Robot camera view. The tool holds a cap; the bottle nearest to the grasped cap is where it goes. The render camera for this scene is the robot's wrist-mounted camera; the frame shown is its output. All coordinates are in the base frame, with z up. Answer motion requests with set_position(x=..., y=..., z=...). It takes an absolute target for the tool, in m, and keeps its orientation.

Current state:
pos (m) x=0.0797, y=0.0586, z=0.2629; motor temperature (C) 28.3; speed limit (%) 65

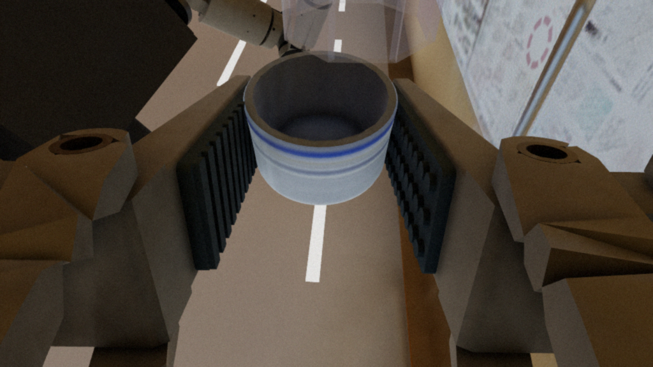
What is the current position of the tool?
x=0.0797, y=0.0586, z=0.2629

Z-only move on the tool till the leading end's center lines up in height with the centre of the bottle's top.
set_position(x=0.0797, y=0.0586, z=0.2478)
